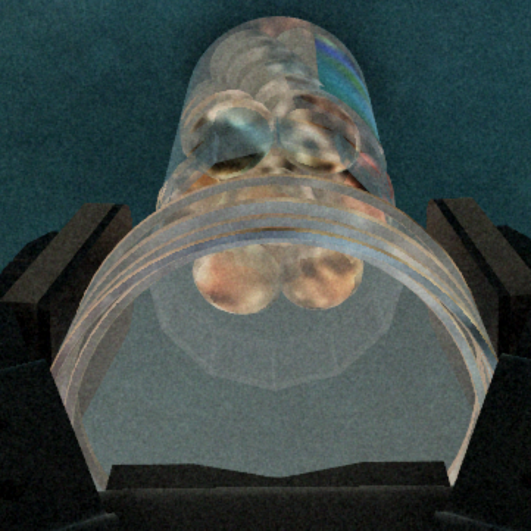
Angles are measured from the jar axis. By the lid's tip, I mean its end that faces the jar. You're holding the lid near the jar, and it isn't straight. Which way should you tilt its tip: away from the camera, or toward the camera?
toward
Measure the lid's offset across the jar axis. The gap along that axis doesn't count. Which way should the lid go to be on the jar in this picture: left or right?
right
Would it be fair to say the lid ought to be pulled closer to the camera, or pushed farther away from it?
pushed
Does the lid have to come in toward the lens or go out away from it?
out
